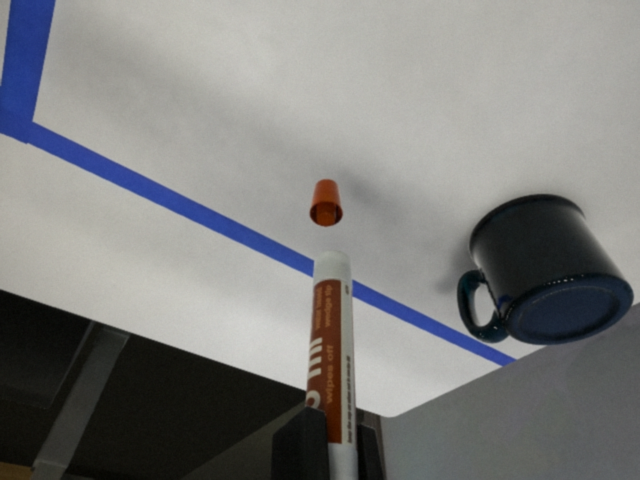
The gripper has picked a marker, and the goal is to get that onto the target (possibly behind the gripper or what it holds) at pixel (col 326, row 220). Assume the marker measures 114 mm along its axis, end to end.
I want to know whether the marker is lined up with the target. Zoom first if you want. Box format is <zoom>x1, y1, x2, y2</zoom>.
<zoom>260, 180, 420, 340</zoom>
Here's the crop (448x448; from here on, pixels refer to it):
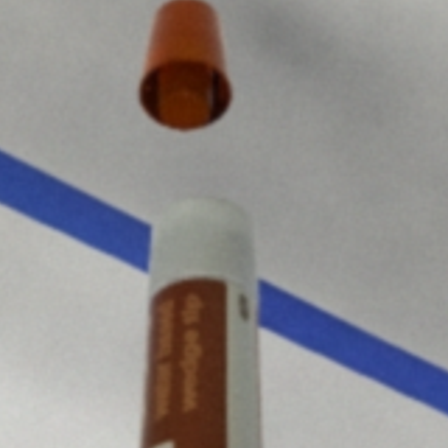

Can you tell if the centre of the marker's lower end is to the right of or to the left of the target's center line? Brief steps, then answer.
Leading end at (204, 232), target at (184, 113)
Gap along the axis ≈ 33.0 mm
Pushed straight on, it lands at (204, 104)
Its miss has a component of 19.1 px to the right
Scale that way ≈ 5.25 px/mm
Offset = 19.1 / 5.25 = 3.6 mm
Final answer: Right

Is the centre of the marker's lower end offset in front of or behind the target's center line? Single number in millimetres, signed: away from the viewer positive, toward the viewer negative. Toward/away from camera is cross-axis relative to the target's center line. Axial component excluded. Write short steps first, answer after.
Leading end at (204, 232), target at (184, 113)
Gap along the axis ≈ 33.0 mm
Pushed straight on, it lands at (204, 104)
Its miss has a component of 8.7 px toward the viewer
Scale that way ≈ 4.0 px/mm
Offset = 8.7 / 4.0 = 2.2 mm
Final answer: -2.2
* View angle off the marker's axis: 47°
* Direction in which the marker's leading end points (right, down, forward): [0.04, -0.69, 0.72]
